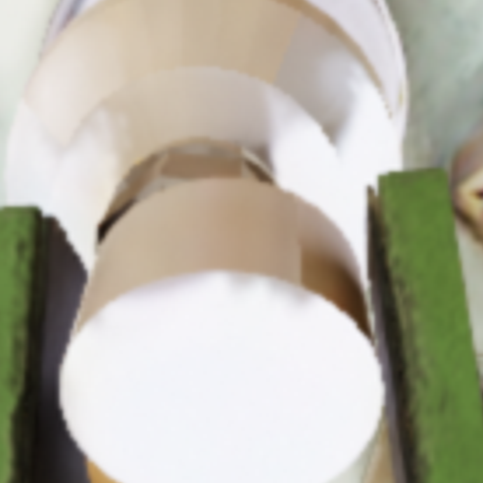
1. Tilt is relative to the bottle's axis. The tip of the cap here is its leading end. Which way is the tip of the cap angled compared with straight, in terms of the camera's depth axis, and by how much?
Toward the camera, 16°
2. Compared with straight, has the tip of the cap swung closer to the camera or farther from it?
closer
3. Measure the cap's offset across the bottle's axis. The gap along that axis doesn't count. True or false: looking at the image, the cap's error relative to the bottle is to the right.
True
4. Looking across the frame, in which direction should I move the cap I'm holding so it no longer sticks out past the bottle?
To the left.
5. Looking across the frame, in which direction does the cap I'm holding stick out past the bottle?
To the right.
